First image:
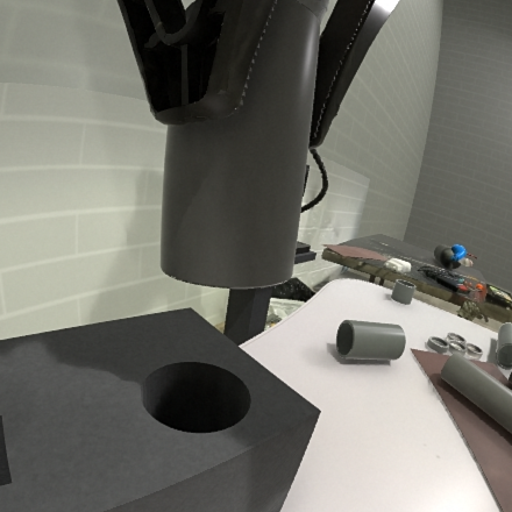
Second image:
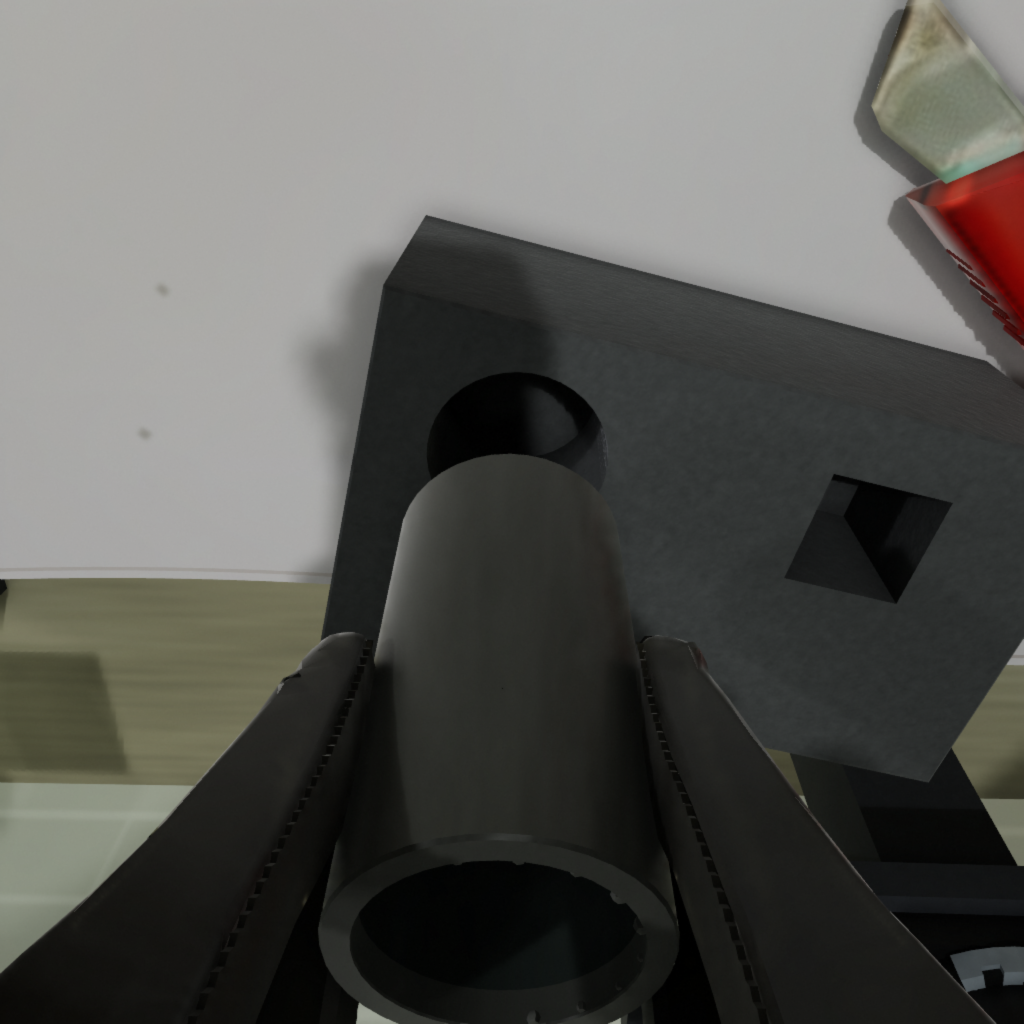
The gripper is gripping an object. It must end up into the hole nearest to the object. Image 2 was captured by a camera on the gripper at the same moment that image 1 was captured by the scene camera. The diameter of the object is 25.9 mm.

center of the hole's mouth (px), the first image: (195, 393)
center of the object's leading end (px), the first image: (226, 268)
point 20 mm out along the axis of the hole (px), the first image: (202, 323)
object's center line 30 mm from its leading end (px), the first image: (240, 114)
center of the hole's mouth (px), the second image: (517, 458)
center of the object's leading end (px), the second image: (509, 547)
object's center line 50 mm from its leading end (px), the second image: (498, 950)
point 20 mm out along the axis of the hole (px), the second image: (513, 522)
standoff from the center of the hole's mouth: 3.42 cm
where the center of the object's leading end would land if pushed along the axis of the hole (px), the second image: (517, 430)
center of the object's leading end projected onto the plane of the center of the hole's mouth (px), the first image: (209, 402)

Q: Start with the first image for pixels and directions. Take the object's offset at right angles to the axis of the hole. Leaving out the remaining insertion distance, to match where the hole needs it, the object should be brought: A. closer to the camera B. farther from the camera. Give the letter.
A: B

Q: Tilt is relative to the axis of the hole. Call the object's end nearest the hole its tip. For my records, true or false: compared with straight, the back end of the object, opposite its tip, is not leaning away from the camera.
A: False

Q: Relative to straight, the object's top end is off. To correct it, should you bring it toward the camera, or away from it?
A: toward

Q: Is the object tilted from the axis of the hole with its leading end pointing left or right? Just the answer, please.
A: right

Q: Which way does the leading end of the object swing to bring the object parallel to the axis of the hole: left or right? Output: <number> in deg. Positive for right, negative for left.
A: -4.0
